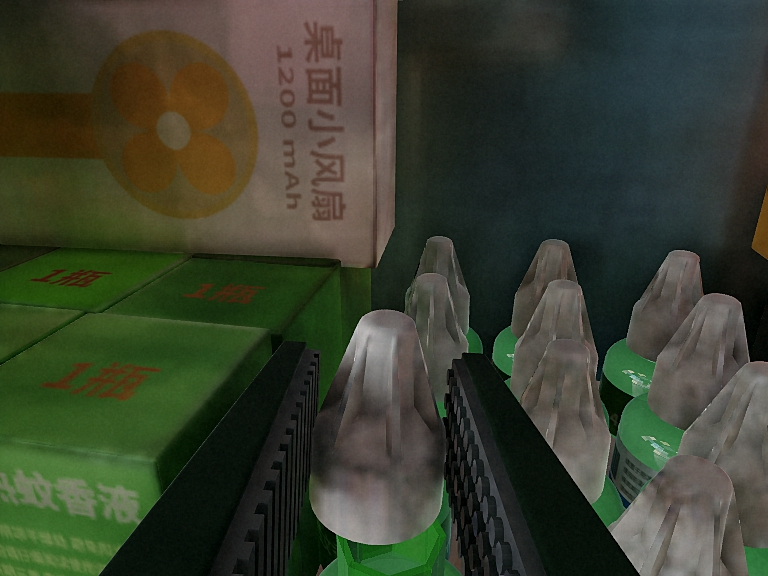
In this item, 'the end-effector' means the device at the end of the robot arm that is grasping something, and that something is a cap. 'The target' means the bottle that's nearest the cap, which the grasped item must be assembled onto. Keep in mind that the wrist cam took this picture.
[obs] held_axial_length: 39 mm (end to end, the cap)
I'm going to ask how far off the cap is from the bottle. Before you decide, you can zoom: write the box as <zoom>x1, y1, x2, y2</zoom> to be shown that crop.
<zoom>170, 186, 560, 576</zoom>
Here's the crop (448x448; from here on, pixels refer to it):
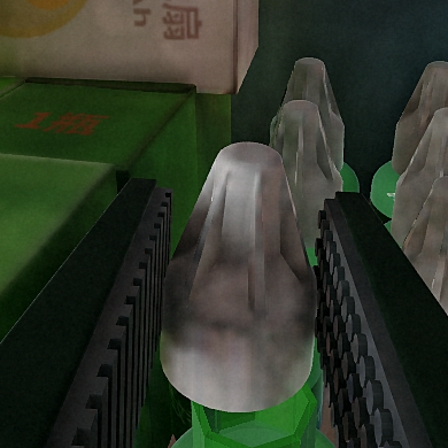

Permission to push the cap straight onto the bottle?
Not yet. Tilt the cap's back end 3.8° left, pivoting on its lower end. Shift the cap 3.1 mm right and 6.4 mm to the near side. Then push it straight on.

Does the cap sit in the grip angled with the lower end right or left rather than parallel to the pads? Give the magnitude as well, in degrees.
0.2° right
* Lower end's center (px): [236, 351]
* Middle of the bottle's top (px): [254, 399]
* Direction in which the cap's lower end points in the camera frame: [-0.06, 0.93, 0.37]
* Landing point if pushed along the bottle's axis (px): [236, 371]
